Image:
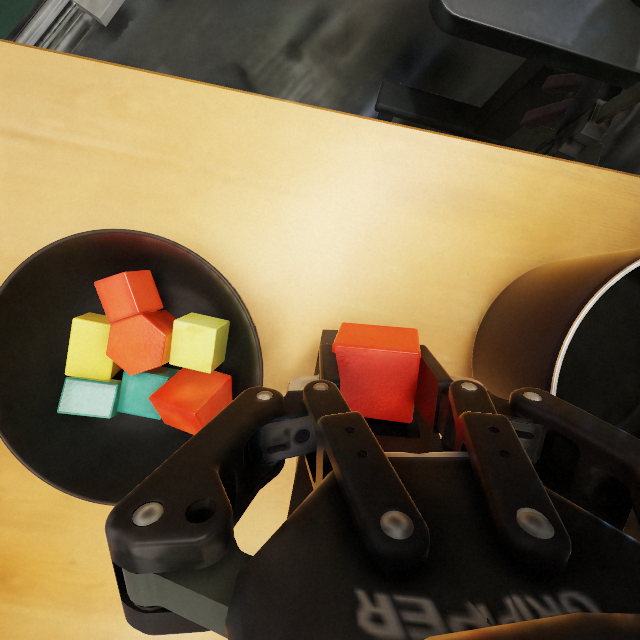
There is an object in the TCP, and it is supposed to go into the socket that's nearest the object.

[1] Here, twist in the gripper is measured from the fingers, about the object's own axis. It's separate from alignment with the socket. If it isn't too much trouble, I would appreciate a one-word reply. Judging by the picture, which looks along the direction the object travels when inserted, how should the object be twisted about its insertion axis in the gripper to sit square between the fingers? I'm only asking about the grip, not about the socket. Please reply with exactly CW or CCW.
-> CCW
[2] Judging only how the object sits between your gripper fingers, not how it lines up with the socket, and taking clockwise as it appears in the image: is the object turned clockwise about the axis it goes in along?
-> Yes
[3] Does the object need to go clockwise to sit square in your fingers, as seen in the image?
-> No
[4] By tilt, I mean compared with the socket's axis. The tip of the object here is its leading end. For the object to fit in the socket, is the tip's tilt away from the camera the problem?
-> No
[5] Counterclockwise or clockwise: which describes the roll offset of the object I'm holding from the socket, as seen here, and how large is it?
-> Clockwise, 6.5°.
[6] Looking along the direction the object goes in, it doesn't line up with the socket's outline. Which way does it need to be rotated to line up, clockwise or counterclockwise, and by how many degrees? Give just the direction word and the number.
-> counterclockwise 6.5
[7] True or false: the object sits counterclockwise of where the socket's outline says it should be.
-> False.
